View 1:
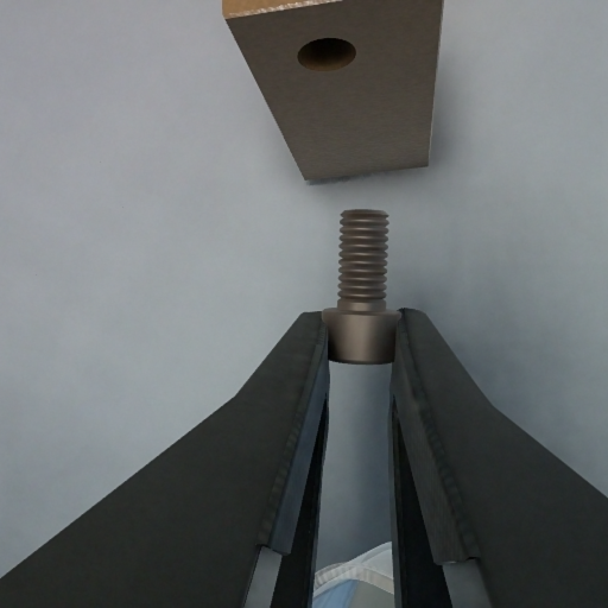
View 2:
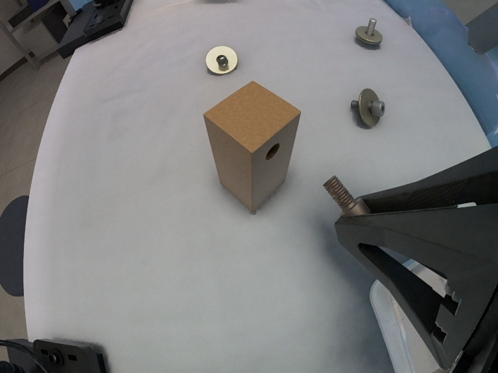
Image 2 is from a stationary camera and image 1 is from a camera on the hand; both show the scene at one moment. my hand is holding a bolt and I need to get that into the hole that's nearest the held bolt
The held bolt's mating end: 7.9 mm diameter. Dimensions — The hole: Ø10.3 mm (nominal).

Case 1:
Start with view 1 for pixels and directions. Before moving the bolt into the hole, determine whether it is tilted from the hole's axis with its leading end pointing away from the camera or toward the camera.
Toward
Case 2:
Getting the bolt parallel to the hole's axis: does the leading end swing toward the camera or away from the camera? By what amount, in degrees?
12.5° away
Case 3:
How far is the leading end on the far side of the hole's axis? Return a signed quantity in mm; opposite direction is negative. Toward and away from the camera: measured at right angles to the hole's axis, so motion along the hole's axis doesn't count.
-3.9
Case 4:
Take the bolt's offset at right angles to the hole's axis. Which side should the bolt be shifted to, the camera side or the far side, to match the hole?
The far side, 3.9 mm.
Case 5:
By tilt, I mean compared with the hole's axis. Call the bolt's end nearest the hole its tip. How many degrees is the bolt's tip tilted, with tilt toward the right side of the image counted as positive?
5.4°
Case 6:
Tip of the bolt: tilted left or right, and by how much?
Right by 5.4°
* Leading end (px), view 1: (364, 211)
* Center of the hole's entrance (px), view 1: (326, 55)
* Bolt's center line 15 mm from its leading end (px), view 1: (361, 304)
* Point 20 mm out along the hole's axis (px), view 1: (333, 163)
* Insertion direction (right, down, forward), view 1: [-0.05, -0.99, 0.15]
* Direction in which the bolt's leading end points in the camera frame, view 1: [0.02, -1.00, -0.07]
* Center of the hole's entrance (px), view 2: (272, 151)
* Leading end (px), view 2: (328, 179)
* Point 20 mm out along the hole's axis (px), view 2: (304, 176)
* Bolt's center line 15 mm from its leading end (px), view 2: (348, 205)
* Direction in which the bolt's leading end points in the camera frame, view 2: [-0.62, -0.77, 0.16]
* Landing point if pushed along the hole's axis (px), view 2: (279, 141)
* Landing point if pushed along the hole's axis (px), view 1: (352, 39)
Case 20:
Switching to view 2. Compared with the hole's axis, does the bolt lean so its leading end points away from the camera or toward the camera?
Toward
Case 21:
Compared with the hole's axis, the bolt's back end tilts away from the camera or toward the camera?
Away
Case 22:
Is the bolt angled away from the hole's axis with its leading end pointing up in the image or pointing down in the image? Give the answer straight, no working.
Up
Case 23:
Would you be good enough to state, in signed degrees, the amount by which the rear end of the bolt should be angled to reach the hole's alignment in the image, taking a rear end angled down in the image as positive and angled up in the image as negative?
-11.5°
